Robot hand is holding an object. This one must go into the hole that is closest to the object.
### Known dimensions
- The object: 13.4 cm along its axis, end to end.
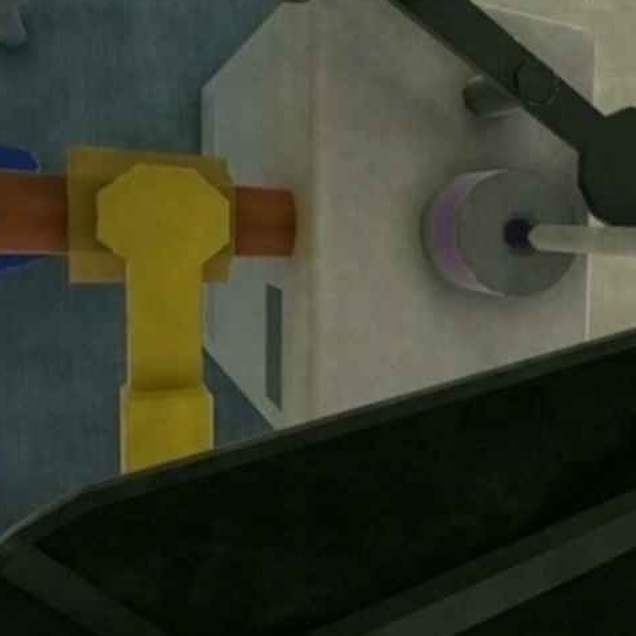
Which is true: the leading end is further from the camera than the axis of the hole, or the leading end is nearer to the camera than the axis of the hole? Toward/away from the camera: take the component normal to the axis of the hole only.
nearer

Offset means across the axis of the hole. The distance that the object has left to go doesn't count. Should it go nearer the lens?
No

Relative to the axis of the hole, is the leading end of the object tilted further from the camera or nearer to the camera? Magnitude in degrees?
0.7° nearer

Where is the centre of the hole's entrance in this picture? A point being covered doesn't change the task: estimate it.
(521, 234)

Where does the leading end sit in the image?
(533, 236)

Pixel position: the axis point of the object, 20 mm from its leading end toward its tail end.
(582, 239)

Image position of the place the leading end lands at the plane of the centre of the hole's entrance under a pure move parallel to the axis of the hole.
(511, 235)

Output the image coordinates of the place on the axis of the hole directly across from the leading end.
(543, 235)

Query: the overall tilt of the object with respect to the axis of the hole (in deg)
0.7
